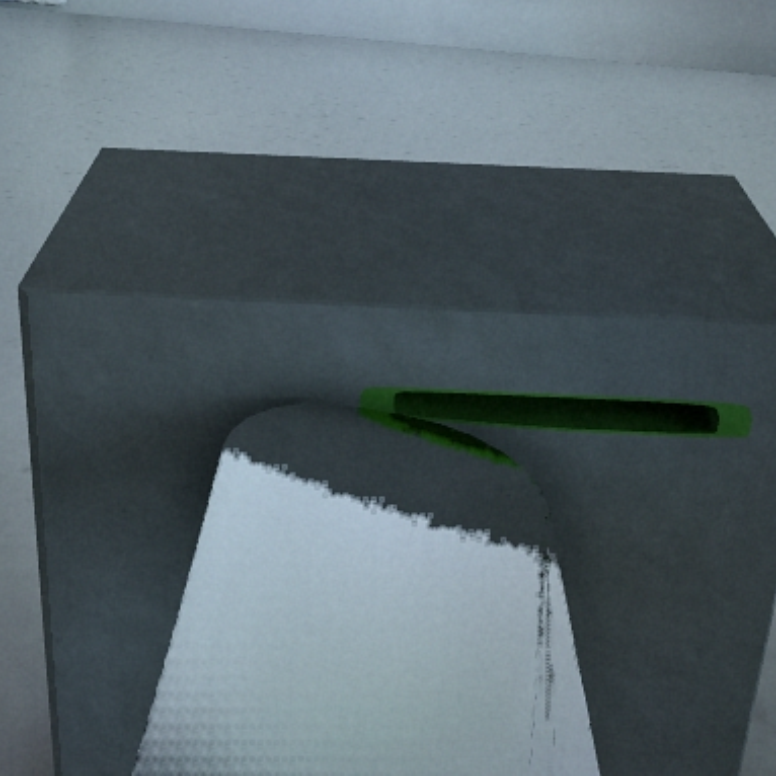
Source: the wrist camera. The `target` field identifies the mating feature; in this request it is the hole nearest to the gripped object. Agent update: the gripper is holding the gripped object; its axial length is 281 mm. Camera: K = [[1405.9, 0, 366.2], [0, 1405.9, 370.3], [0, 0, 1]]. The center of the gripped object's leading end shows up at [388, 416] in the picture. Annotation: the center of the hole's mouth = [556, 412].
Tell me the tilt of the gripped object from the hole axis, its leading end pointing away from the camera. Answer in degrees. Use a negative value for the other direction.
+1
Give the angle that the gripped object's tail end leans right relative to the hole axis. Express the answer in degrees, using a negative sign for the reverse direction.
0
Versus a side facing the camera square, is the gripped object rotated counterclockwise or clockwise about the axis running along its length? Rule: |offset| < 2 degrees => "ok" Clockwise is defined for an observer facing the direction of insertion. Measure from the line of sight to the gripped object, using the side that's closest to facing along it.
Clockwise
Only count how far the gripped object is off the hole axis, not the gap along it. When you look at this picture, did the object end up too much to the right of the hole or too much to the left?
left
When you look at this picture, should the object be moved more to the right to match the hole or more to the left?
right
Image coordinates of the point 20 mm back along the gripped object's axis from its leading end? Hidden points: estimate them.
[385, 531]
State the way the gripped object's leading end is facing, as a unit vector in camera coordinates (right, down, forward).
[0.02, -0.42, 0.91]
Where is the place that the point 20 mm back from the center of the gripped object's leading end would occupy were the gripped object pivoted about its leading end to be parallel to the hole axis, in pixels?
[388, 536]
